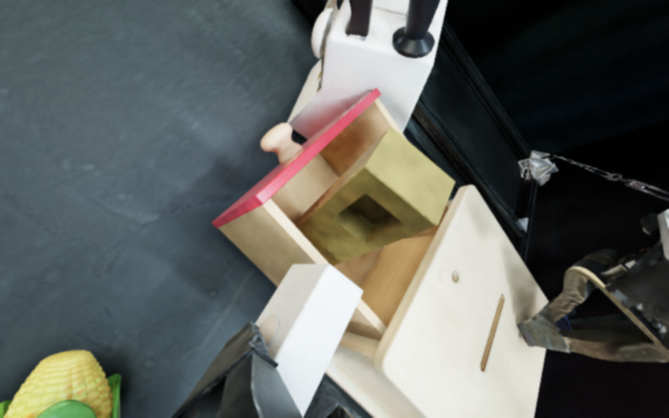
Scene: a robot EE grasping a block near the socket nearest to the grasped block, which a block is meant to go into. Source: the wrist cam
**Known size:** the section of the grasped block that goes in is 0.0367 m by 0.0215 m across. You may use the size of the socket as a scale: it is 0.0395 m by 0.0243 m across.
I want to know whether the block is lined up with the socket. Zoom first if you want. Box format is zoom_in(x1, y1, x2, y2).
zoom_in(260, 170, 490, 400)
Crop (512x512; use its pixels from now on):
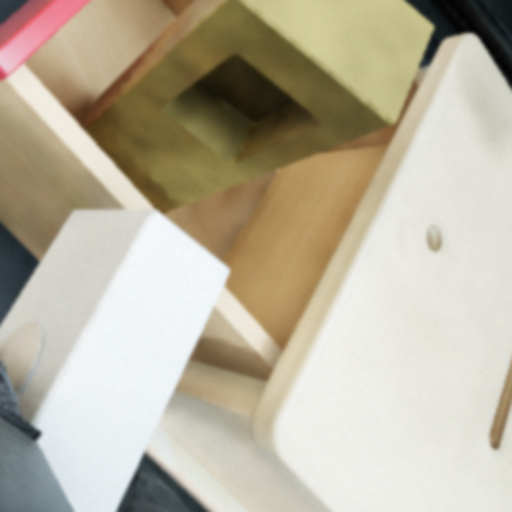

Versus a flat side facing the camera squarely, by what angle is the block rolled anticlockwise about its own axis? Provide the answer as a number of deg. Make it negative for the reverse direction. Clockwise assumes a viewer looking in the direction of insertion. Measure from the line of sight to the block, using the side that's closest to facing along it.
-27

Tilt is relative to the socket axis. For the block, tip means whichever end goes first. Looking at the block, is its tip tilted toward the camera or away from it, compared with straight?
toward

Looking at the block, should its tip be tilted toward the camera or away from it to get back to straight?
away

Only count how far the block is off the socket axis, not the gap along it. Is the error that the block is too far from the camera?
Yes

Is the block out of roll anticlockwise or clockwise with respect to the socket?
clockwise

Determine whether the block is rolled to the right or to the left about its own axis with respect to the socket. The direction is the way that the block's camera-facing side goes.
right

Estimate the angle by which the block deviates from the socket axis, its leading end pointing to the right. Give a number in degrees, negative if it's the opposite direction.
-1

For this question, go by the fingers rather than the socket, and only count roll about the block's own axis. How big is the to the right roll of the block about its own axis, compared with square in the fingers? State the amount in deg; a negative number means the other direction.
-9
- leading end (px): [146, 236]
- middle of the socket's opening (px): [233, 115]
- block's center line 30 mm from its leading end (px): [70, 372]
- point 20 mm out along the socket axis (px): [194, 184]
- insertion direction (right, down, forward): [0.48, -0.73, 0.50]
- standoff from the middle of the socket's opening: 34.1 mm
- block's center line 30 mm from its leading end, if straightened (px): [68, 370]
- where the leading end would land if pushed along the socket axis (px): [217, 115]
